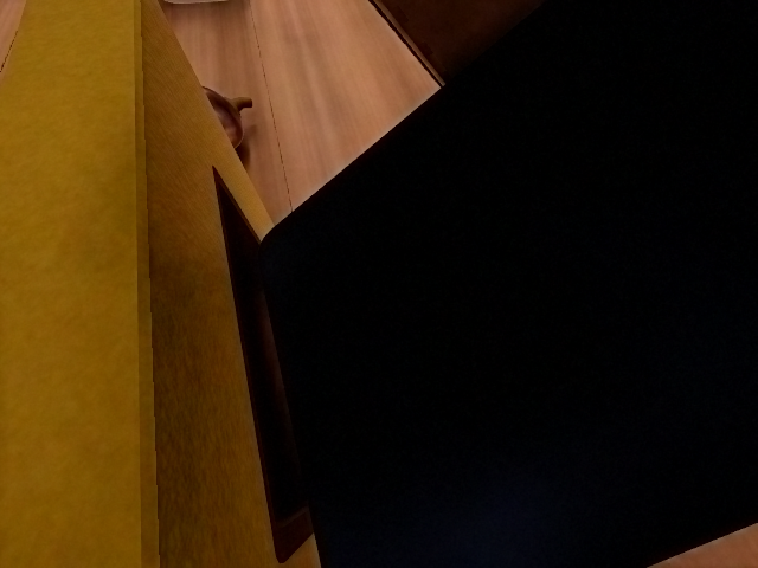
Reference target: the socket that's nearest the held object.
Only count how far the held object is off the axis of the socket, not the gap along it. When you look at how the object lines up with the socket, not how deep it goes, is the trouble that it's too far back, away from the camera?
No
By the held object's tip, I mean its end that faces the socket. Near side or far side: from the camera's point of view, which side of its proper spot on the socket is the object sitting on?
Near side
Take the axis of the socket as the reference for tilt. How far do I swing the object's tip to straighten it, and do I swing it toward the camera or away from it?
24°, toward the camera
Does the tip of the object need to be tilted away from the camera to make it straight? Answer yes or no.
no
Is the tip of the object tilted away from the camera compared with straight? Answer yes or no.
yes
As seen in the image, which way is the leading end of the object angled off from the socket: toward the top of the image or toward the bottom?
bottom
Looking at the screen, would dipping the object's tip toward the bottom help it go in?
No
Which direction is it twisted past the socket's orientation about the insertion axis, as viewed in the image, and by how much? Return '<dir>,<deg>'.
clockwise,7
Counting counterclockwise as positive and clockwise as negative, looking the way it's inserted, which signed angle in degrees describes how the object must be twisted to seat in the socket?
7°
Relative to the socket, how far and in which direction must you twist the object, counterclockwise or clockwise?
Twist it 7° counterclockwise.
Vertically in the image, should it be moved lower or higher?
Higher
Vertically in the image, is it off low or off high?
Low
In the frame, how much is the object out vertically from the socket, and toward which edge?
14.4 mm, toward the bottom edge
